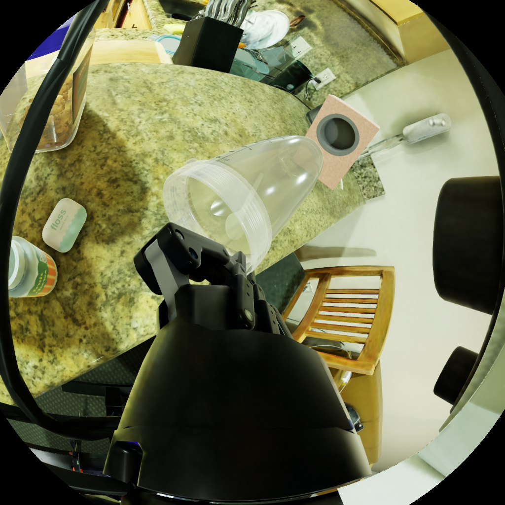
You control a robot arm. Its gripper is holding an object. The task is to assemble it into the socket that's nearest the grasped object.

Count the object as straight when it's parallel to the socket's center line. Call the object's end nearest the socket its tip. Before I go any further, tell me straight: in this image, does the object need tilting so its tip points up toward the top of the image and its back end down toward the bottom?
No

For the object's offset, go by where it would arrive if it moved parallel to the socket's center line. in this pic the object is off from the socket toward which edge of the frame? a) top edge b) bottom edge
b

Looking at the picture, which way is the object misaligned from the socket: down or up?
Down

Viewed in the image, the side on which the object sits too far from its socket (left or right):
Left
